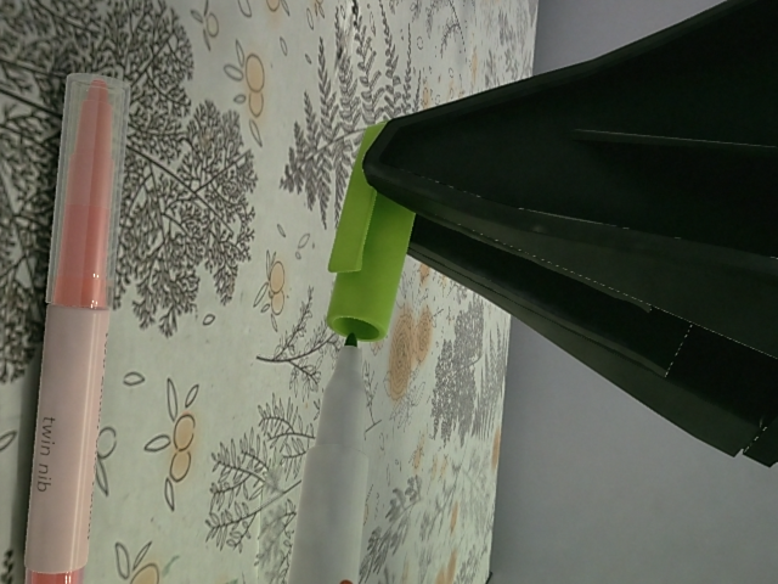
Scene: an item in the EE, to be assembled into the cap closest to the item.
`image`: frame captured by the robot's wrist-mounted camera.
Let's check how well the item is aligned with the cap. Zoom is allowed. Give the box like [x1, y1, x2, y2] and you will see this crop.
[260, 270, 450, 460]
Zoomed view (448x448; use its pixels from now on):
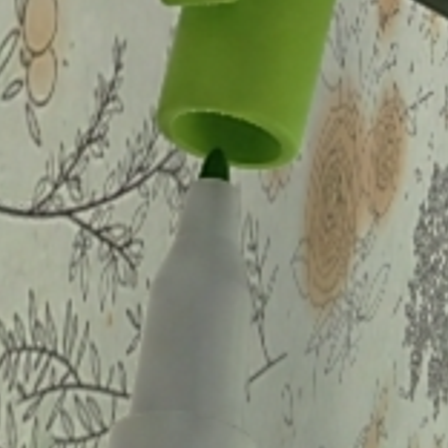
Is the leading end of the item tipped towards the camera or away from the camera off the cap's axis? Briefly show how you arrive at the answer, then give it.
If it were straight, the item would be seen about 68° from end-on
It's seen about 58° from end-on
Its tail end leans 68 - 58 = 10° towards the camera, so its leading end points away from the camera
Answer: away
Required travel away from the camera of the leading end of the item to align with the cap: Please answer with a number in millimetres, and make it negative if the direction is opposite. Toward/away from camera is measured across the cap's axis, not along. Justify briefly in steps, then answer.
Leading end at [218, 148], cap at [226, 137]
Gap along the axis ≈ 0.4 mm
Pushed straight in, it lands at [219, 143]
Its miss has a component of 7.7 px away from the camera
Scale that way ≈ 4.98 px/mm
Offset = 7.7 / 4.98 = 1.5 mm
Answer: -1.5
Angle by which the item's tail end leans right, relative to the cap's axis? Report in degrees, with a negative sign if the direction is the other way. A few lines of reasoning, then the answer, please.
Leading end at [218, 148]
20 mm back along its center line: [188, 393]
If it were straight, that would be at [153, 404]
The difference has a component of 30.8 px right
At about 14.32 px/mm, that's 30.8 / 14.32 = 2.2 mm
Its tail end leans asin(2.2 / 20) = 6° that way, so its leading end points left
Answer: +6
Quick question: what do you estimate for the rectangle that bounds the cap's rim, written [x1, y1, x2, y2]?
[171, 112, 281, 161]
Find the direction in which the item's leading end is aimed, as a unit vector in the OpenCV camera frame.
[0.08, -0.82, 0.57]
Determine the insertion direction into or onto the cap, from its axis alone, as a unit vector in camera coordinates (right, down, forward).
[0.21, -0.88, 0.42]
